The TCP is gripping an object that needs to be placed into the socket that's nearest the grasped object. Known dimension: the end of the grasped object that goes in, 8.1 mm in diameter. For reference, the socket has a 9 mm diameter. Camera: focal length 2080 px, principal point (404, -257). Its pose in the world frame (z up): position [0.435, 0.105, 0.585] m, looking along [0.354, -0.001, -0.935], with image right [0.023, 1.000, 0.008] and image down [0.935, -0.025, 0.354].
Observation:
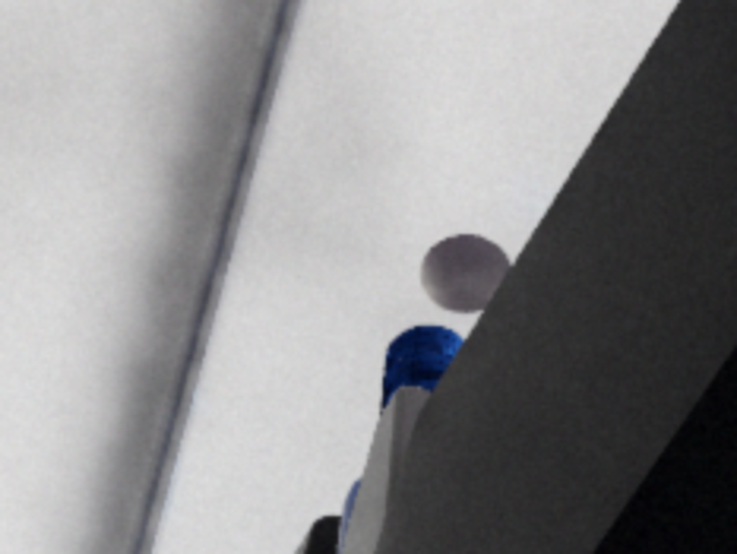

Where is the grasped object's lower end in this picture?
(428, 357)
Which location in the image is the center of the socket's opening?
(465, 274)
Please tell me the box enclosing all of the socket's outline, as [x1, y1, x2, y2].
[420, 235, 511, 312]
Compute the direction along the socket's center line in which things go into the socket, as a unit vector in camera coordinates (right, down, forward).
[-0.01, -0.35, 0.94]
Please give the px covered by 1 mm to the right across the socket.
10.1
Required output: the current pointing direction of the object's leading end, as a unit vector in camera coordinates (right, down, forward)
[0.06, -0.37, 0.93]
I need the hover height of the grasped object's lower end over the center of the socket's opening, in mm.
13.9
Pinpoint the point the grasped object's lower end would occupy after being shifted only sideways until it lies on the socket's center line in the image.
(471, 362)
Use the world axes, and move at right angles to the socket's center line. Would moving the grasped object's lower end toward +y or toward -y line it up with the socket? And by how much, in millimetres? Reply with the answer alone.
4.0 mm +y
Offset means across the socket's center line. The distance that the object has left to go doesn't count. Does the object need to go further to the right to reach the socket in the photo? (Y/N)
Y
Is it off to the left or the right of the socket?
left
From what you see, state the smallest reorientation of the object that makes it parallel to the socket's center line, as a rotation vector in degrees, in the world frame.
[-4, -1, 0]
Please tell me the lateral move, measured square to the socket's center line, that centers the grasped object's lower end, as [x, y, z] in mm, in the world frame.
[0.7, 4.0, 0.0]
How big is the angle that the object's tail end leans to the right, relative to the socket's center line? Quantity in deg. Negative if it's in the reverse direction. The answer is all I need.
-4
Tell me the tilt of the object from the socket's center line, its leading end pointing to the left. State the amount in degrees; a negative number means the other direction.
-4
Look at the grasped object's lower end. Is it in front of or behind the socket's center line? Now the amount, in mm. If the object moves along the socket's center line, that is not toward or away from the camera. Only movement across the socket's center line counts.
0.8 mm in front
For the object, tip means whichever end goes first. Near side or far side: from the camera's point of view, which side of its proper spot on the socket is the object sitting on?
Near side
